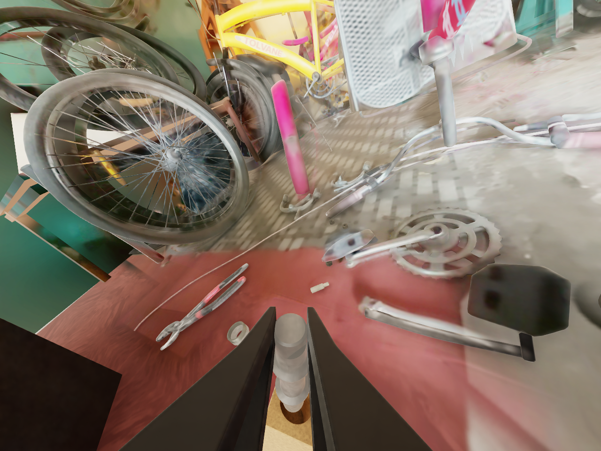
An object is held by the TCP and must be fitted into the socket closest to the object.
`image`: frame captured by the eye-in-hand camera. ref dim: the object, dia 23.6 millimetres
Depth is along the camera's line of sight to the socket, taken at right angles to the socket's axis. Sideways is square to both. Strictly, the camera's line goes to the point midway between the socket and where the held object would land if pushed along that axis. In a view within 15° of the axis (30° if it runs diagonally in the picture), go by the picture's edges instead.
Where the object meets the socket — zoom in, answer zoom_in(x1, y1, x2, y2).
zoom_in(240, 301, 390, 451)
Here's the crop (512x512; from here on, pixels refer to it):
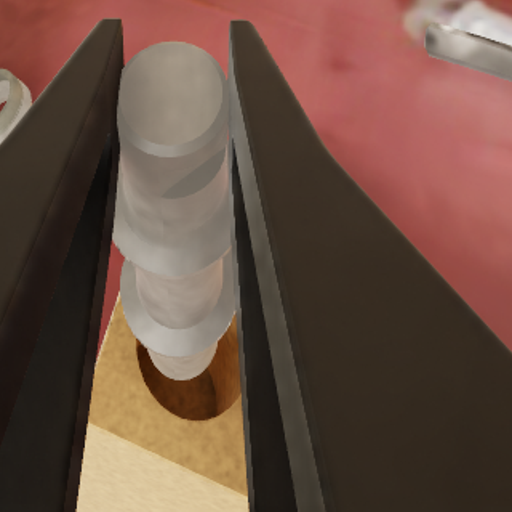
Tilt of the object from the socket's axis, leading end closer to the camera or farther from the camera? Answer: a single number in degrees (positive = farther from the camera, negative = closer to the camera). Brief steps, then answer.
Leading end at [182, 334]
50 mm back along its center line: [178, 247]
If it were straight, that would be at [235, 218]
The difference has a component of 53.1 px closer to the camera
At about 5.42 px/mm, that's 53.1 / 5.42 = 9.8 mm
Its rear end leans asin(9.8 / 50) = 11° that way, so its leading end points farther from the camera
Answer: 11
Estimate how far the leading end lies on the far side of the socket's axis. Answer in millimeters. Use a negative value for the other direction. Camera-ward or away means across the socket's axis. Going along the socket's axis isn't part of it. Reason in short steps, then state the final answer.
Leading end at [182, 334], socket at [194, 342]
Gap along the axis ≈ 5.7 mm
Pushed straight in, it lands at [177, 345]
Its miss has a component of 12.7 px closer to the camera
Scale that way ≈ 4.97 px/mm
Offset = 12.7 / 4.97 = 2.6 mm
Answer: -2.6
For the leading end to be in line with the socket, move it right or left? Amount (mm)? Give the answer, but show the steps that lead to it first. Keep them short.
Leading end at [182, 334], socket at [194, 342]
Gap along the axis ≈ 5.7 mm
Pushed straight in, it lands at [177, 345]
Its miss has a component of 14.8 px left
Scale that way ≈ 4.7 px/mm
Offset = 14.8 / 4.7 = 3.1 mm
Answer: 3.1 mm right
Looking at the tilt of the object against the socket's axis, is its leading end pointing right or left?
Right
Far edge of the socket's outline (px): [220, 285]
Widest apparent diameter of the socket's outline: 146 px
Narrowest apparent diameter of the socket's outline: 114 px
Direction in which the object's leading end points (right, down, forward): [-0.01, 0.81, 0.59]
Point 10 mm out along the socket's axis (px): [203, 323]
